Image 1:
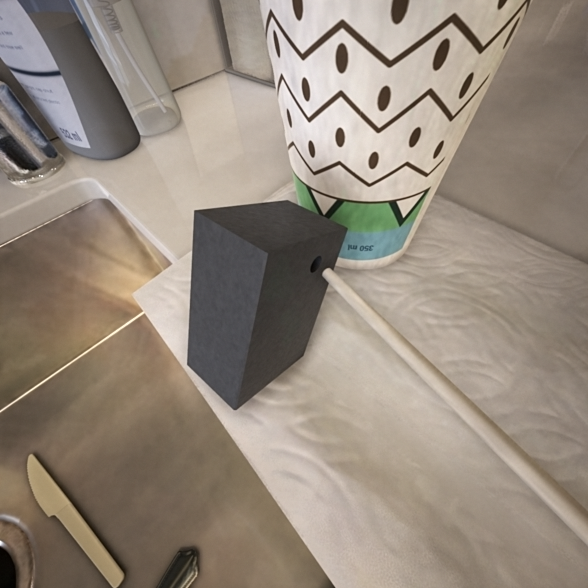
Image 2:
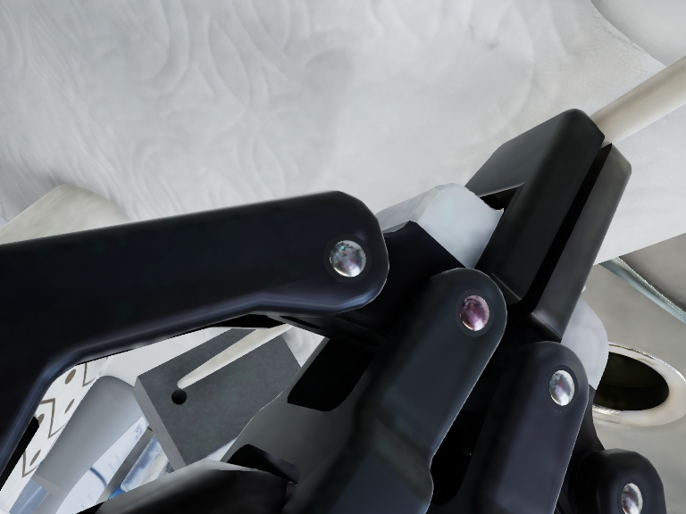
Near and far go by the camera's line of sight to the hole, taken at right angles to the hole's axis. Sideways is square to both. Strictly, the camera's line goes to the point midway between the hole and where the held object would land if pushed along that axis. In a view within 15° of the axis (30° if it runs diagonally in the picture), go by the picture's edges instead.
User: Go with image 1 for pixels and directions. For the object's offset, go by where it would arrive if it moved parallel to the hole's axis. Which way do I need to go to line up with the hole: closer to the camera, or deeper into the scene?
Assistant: Closer to the camera.

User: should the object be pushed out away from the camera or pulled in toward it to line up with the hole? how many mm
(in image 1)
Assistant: pulled in toward the camera, 4 mm

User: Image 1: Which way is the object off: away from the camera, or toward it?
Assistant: away

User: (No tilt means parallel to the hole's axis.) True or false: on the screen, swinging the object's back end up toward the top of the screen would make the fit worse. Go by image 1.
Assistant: False
